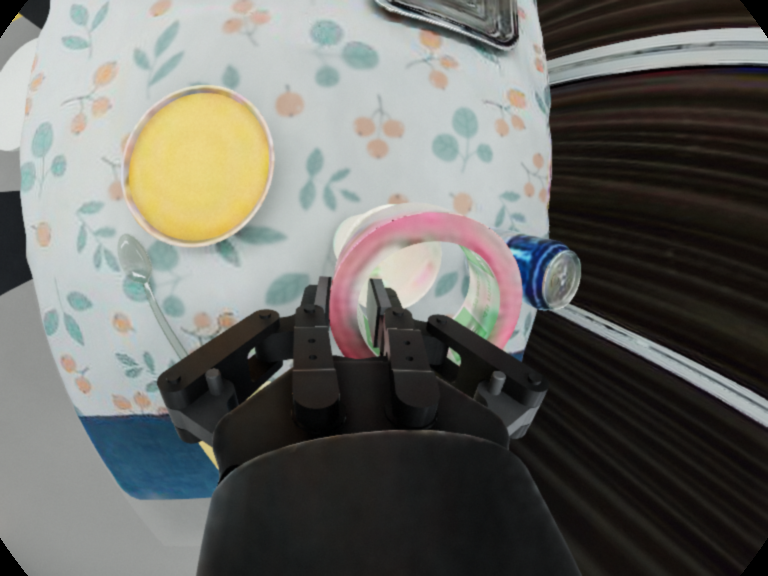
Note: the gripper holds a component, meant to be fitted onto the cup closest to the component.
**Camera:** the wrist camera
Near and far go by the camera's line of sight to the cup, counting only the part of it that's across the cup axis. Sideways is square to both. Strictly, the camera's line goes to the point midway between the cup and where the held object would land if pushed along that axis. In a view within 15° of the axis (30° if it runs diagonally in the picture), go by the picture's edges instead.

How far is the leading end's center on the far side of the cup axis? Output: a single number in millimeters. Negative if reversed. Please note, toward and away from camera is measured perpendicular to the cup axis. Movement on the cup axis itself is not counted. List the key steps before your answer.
Leading end at x=414, y=284, cup at x=394, y=259
Gap along the axis ≈ 22.6 mm
Pushed straight on, it lands at x=400, y=276
Its miss has a component of 13.7 px away from the camera
Scale that way ≈ 1.27 px/mm
Offset = 13.7 / 1.27 = 10.8 mm
So: 10.8

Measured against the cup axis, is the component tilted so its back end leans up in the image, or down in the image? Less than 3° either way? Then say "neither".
Down

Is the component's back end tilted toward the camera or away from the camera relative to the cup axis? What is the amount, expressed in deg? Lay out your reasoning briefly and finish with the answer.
Leading end at x=414, y=284
30 mm back along its center line: x=425, y=302
If it were straight, that would be at x=437, y=298
The difference has a component of 7.3 px toward the camera
At about 1.44 px/mm, that's 7.3 / 1.44 = 5.1 mm
Its back end leans asin(5.1 / 30) = 10° that way, so its leading end points away from the camera
So: Toward, 10°
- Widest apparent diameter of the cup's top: 111 px
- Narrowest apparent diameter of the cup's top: 100 px
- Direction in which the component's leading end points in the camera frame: [-0.12, -0.35, 0.93]
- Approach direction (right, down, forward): [-0.35, -0.28, 0.89]
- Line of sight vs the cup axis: 25°
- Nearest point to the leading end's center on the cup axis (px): x=407, y=266
